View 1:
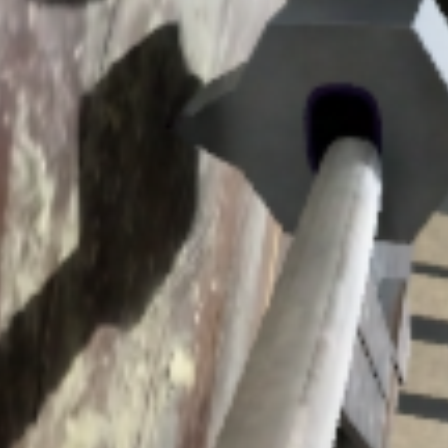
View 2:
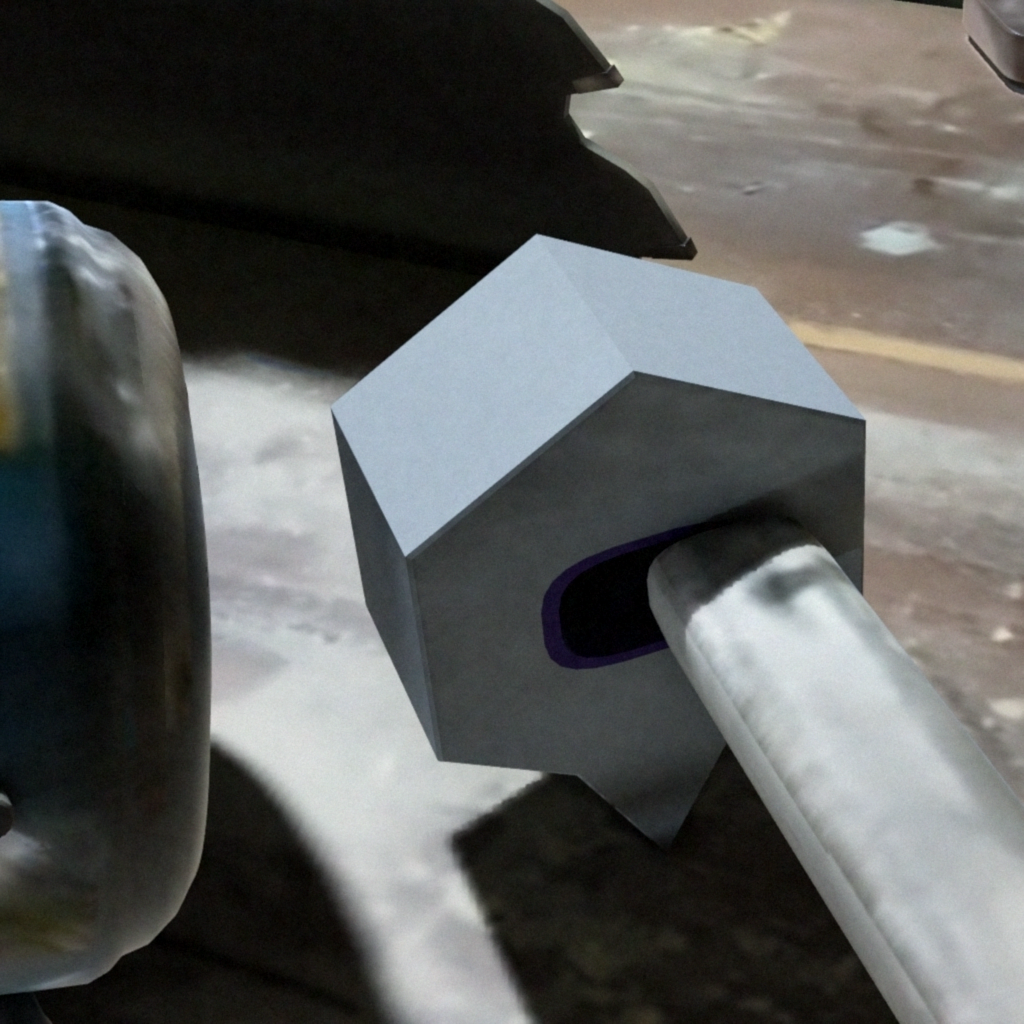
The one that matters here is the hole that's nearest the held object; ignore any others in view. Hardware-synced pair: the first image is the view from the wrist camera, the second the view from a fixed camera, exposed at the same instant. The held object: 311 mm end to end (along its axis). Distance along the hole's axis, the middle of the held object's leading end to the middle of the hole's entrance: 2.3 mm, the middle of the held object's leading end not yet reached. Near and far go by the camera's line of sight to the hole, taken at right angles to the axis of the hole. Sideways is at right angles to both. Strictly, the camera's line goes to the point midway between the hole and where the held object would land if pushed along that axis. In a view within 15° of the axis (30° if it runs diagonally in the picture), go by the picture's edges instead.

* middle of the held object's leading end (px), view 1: [353, 176]
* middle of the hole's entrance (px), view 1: [343, 137]
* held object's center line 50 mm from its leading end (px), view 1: [328, 264]
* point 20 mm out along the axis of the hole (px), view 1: [328, 167]
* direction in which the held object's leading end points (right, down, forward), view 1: [0.19, -0.57, 0.80]
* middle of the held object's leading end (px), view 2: [726, 567]
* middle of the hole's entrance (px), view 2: [649, 596]
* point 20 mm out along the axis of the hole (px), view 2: [703, 682]
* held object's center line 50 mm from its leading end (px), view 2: [875, 779]
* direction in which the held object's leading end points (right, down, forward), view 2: [-0.31, -0.53, 0.79]
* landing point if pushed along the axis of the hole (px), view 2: [719, 558]
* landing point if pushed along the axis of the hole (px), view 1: [354, 172]
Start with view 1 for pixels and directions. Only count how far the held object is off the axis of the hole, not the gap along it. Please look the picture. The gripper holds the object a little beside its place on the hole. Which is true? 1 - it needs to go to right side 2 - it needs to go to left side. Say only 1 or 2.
2
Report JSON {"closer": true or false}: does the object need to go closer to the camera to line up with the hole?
{"closer": true}
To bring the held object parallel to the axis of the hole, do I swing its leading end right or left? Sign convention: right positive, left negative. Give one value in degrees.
3
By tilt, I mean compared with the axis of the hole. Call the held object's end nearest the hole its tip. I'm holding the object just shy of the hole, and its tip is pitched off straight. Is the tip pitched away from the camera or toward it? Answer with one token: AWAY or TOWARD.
AWAY
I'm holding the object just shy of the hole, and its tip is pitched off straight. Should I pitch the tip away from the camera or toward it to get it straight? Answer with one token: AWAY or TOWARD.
TOWARD
